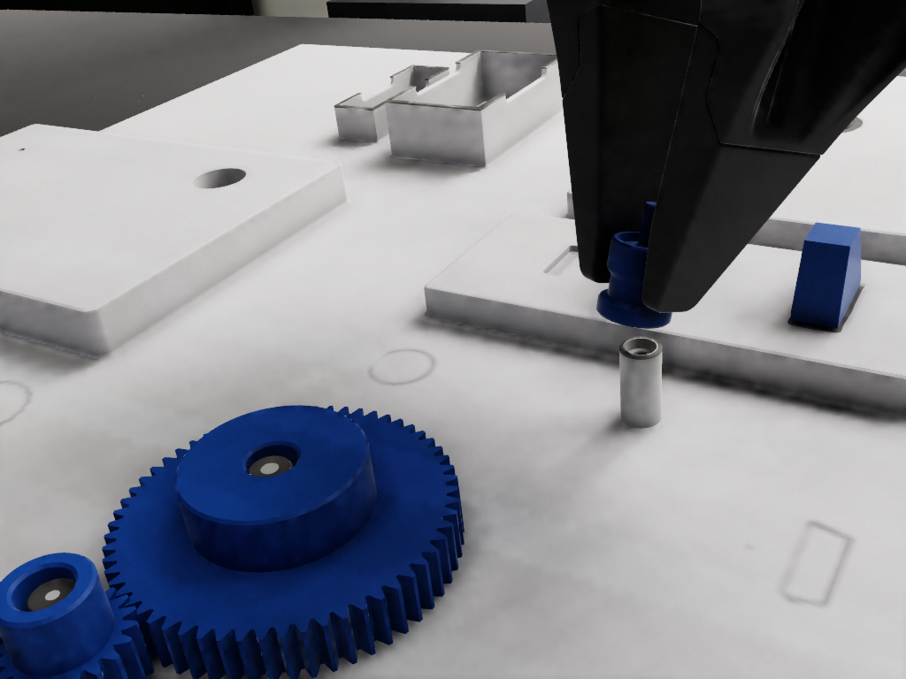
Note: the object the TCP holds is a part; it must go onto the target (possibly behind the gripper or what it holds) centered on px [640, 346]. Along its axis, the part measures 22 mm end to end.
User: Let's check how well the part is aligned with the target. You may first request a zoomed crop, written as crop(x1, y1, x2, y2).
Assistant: crop(490, 160, 760, 430)
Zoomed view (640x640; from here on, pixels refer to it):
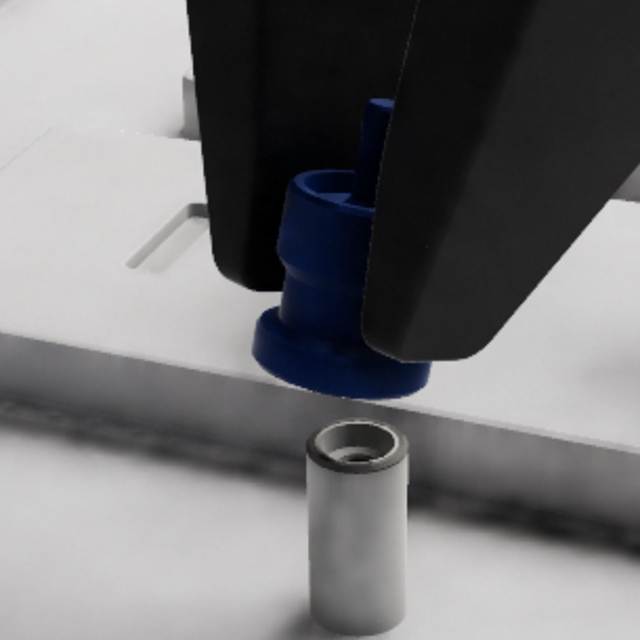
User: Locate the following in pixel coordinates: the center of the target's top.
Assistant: (356,441)
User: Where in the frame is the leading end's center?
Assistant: (338,369)
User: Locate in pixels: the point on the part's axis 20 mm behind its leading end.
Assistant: (383,132)
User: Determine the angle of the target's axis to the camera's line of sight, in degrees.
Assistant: 59 degrees
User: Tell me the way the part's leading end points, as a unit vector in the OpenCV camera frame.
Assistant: [-0.12, 0.93, 0.36]
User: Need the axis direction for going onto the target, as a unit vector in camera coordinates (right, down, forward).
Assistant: [0.10, 0.86, 0.50]
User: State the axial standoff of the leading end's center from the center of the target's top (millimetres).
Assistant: 7 mm
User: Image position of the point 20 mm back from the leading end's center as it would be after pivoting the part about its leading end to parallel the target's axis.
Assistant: (335,144)
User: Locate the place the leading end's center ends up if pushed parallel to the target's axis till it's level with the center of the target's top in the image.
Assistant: (339,446)
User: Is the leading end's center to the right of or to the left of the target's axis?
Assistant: Left
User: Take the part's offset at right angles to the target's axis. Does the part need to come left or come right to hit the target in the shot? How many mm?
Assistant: Right, 1 mm
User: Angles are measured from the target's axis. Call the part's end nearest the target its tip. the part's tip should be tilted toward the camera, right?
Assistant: no
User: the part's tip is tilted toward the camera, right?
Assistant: yes
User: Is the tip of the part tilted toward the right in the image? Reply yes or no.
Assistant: no
